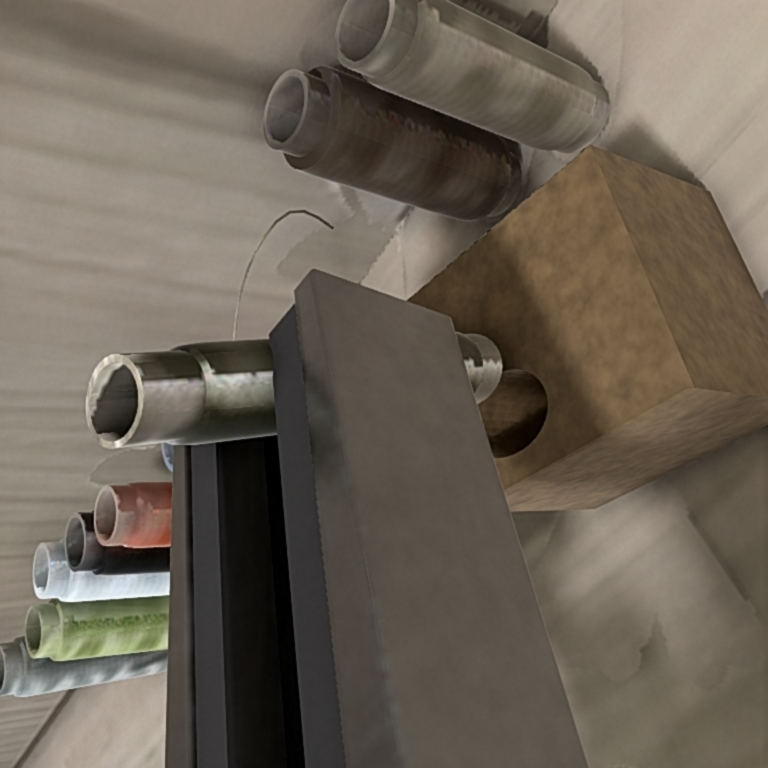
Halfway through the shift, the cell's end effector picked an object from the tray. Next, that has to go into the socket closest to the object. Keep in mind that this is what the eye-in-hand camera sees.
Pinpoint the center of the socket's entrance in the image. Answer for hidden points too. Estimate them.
(504, 414)
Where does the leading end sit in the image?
(467, 370)
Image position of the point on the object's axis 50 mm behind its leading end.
(206, 395)
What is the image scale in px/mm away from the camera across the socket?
4.6
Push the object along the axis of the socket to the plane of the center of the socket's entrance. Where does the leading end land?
(481, 372)
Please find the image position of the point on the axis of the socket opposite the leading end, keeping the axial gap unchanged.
(490, 413)
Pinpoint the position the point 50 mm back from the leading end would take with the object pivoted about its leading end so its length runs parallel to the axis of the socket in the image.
(193, 339)
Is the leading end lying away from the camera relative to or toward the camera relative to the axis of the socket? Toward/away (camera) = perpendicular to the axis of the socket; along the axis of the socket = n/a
Away
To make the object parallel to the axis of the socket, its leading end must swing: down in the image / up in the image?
Down
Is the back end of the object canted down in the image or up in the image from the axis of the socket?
Down
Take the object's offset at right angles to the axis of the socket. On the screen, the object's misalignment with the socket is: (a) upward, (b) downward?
(a) upward
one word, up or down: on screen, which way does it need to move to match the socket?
down
